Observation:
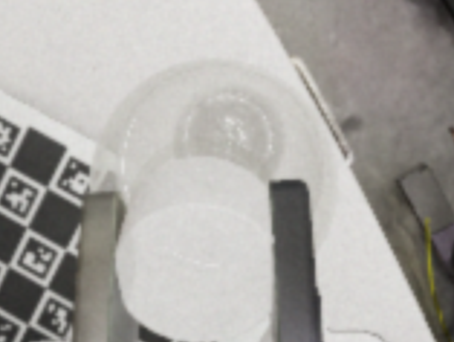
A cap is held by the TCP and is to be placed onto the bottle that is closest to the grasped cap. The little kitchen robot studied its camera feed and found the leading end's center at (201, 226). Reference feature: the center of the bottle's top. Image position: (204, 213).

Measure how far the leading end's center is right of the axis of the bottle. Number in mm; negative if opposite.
0.1
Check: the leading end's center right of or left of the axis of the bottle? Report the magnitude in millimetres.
Right, 0.1 mm
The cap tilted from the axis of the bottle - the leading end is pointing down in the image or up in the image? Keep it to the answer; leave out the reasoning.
Up
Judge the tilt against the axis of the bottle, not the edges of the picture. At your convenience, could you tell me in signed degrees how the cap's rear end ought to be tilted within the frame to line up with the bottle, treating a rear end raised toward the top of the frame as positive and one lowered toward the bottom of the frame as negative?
+20°
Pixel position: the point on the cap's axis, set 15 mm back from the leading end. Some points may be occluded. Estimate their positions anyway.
(198, 271)
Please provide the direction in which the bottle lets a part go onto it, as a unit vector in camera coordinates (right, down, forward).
[0.10, -0.19, 0.98]
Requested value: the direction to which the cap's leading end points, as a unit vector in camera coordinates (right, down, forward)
[0.07, -0.51, 0.86]
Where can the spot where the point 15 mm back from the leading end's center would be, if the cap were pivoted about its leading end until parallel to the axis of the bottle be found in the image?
(196, 243)
